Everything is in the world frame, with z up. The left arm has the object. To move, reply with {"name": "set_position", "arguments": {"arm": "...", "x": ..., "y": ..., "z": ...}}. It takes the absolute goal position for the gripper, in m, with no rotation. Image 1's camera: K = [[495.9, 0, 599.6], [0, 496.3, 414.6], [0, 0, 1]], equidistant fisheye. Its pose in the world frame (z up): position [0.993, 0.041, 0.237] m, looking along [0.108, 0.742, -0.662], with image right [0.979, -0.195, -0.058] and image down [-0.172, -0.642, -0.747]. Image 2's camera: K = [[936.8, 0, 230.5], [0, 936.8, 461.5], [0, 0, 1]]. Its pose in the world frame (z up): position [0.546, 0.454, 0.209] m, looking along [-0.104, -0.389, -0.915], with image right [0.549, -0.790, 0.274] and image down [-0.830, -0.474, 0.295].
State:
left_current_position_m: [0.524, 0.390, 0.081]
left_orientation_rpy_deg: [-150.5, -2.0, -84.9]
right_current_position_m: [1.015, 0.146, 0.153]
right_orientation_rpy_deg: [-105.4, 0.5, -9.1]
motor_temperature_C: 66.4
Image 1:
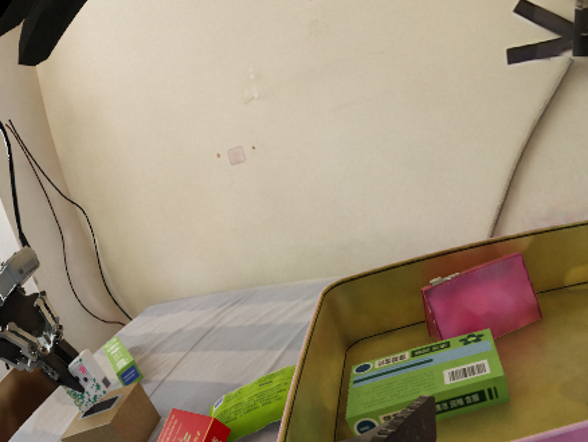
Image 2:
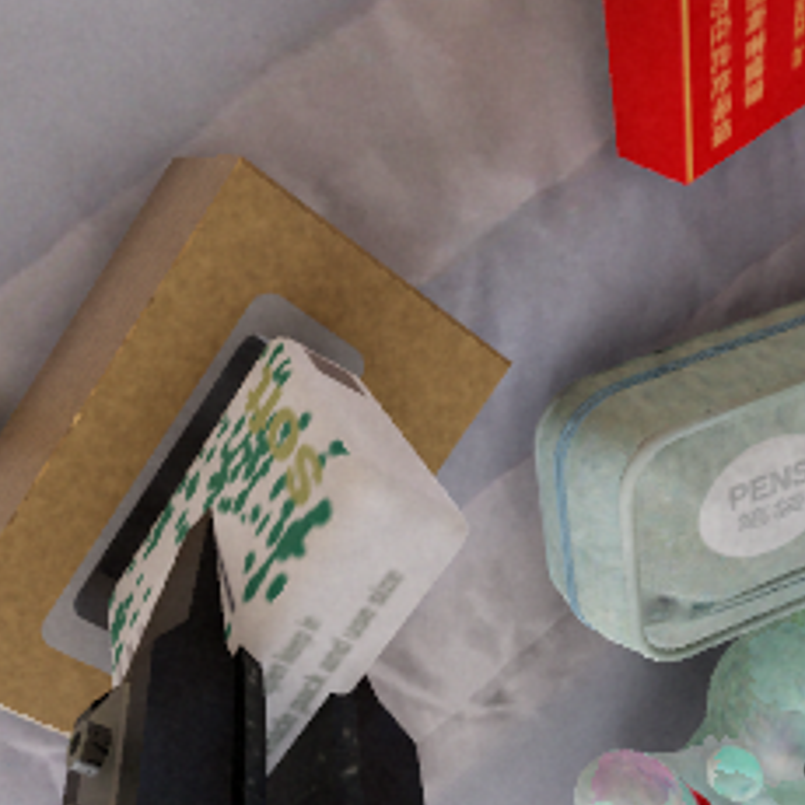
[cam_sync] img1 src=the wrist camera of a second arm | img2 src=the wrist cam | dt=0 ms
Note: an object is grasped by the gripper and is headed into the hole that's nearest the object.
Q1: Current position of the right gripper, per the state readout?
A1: [1.015, 0.146, 0.153]
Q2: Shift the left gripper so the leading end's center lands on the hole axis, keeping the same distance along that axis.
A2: {"name": "set_position", "arguments": {"arm": "left", "x": 0.520, "y": 0.390, "z": 0.081}}
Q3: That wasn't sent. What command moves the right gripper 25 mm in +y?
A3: {"name": "set_position", "arguments": {"arm": "right", "x": 1.015, "y": 0.171, "z": 0.153}}
